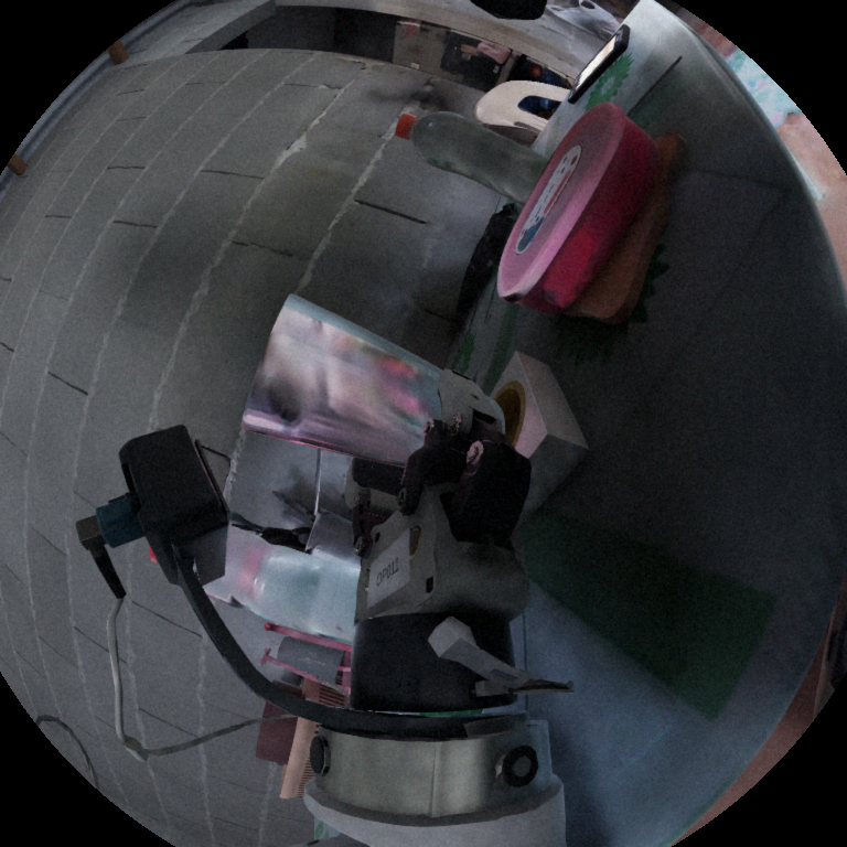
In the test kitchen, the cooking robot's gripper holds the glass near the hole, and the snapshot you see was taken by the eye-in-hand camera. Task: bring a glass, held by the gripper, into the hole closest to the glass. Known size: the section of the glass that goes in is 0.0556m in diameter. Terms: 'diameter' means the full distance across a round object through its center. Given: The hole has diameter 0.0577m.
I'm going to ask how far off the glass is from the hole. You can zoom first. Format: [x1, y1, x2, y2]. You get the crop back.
[230, 220, 680, 670]
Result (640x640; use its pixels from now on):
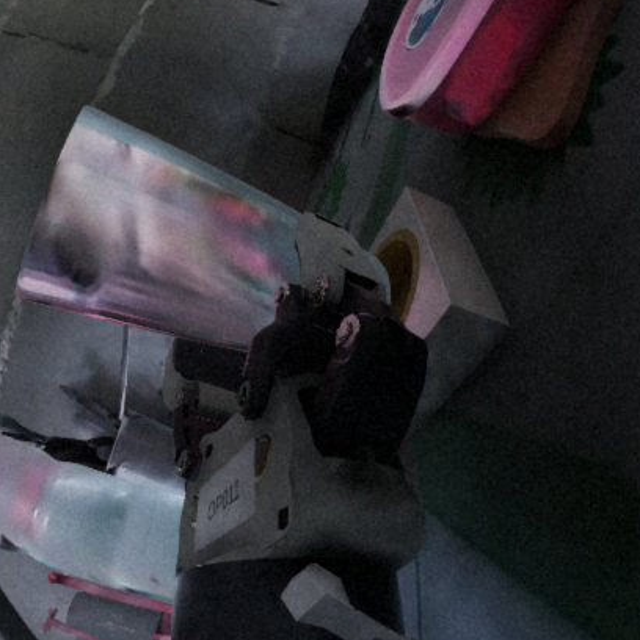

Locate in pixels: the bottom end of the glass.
(351, 310)

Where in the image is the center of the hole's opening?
(379, 299)

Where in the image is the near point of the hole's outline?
(404, 306)

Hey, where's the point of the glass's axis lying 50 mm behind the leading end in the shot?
(254, 275)

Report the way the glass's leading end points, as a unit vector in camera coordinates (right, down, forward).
[0.84, 0.30, 0.46]

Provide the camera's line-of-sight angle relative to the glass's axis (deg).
53 degrees

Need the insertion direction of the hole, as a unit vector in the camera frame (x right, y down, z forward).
[0.93, 0.32, 0.17]

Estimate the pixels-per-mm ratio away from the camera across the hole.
0.8

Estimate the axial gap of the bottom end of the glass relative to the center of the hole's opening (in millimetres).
12 mm

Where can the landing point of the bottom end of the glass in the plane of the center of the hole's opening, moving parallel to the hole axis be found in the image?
(375, 319)

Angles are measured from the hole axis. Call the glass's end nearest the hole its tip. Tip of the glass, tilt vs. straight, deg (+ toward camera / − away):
-17°

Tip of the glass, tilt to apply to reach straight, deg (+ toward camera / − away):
17°

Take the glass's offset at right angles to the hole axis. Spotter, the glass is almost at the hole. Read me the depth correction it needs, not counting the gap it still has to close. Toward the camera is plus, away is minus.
-4 mm

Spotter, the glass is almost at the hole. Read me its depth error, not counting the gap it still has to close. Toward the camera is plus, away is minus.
+4 mm
